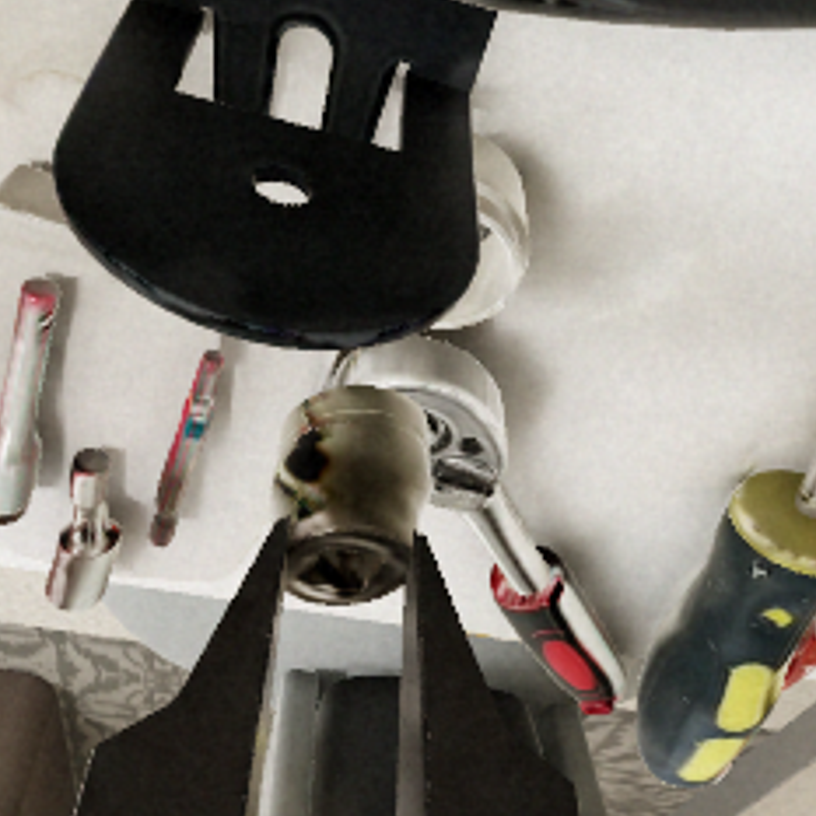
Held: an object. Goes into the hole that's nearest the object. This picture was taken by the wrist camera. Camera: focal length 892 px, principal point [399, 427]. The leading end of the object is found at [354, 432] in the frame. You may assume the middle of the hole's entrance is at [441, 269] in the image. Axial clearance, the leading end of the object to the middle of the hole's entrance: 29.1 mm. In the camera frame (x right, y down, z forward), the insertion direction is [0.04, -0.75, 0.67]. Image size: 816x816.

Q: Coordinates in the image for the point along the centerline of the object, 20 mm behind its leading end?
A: [345, 558]
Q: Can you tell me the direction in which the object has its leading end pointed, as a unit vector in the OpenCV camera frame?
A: [0.02, -0.74, 0.67]
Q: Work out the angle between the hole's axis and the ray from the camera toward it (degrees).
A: 38°
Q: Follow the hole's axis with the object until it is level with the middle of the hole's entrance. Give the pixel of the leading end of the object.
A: [367, 291]
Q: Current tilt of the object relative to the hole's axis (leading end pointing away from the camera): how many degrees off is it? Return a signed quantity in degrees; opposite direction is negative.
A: +1
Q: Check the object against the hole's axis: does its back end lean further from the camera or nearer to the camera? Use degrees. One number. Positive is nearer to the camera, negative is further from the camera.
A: +1
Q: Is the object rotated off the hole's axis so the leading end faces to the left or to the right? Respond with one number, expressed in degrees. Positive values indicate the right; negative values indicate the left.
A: -1
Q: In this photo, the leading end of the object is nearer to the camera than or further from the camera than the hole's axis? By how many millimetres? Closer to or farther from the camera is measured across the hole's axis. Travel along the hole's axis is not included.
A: Further, 4.8 mm
